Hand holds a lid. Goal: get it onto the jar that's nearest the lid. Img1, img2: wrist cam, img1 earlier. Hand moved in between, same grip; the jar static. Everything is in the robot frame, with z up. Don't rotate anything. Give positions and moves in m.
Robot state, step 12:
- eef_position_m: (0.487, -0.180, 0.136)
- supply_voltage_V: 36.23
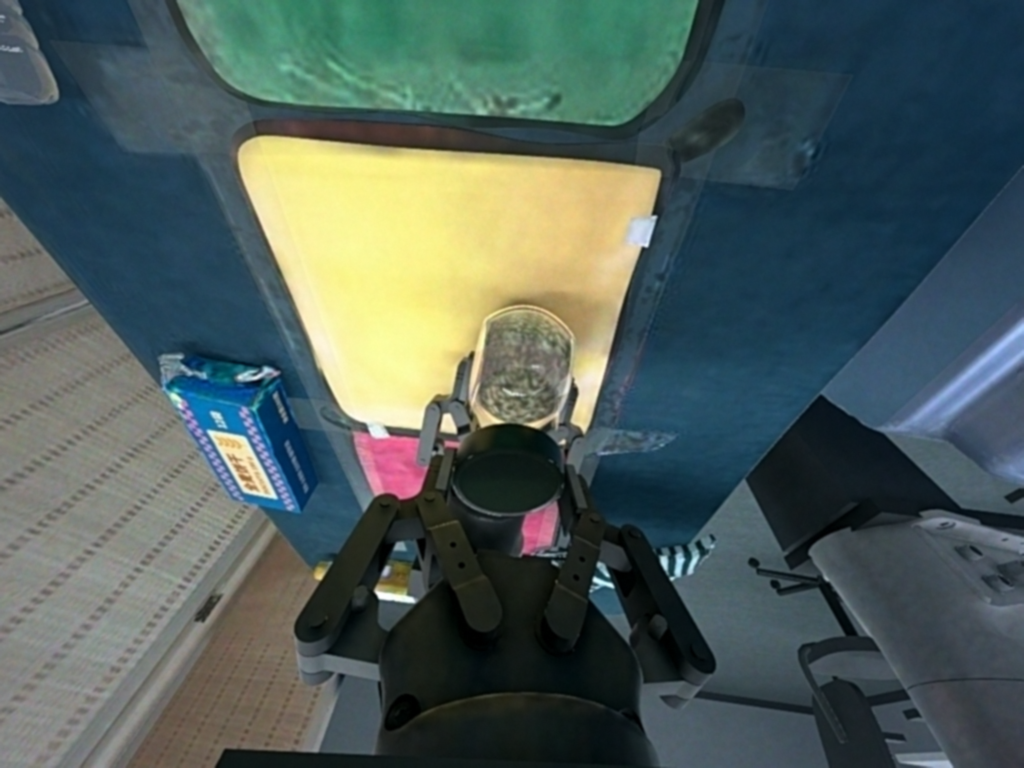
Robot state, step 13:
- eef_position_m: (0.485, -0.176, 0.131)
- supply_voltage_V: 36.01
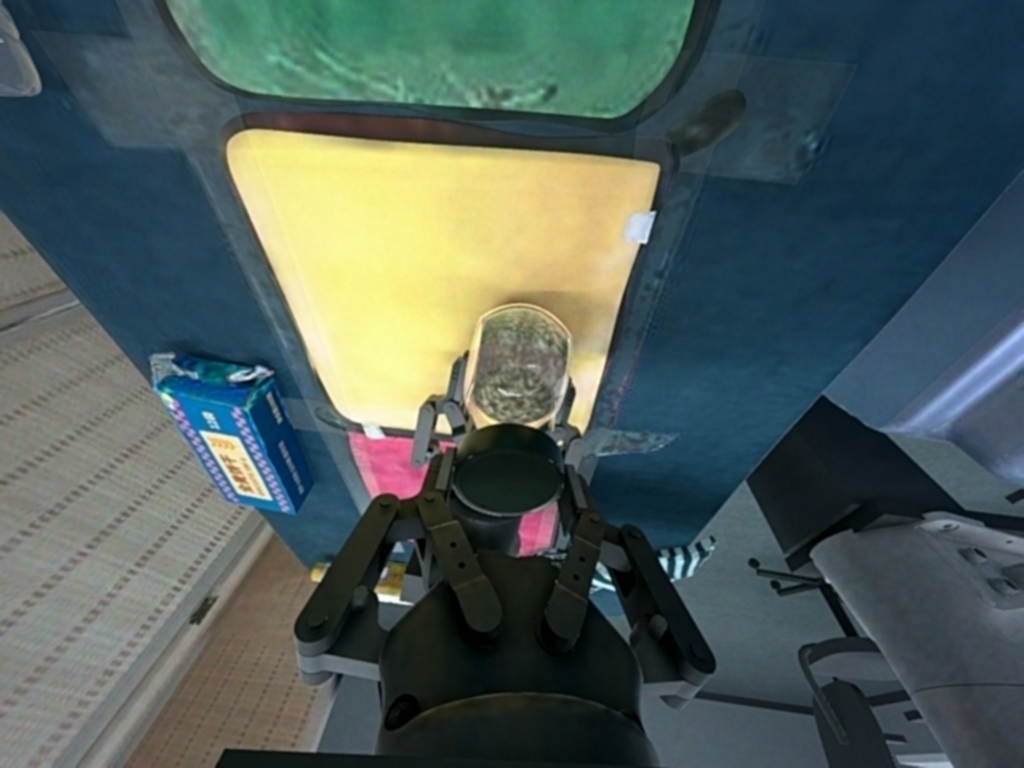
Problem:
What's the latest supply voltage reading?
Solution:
36.01 V

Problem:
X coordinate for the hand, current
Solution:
0.485 m

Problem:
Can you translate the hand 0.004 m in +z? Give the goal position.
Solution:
(0.485, -0.176, 0.135)

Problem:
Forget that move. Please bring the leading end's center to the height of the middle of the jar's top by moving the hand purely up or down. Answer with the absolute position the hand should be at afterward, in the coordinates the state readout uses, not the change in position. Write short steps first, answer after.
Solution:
Now at (0.485, -0.176, 0.131)
Move by (0.000, 0.000, -0.035)
x: 0.485 + 0.000 = 0.485
y: -0.176 + 0.000 = -0.176
z: 0.131 - 0.035 = 0.096
Answer: (0.485, -0.176, 0.096)
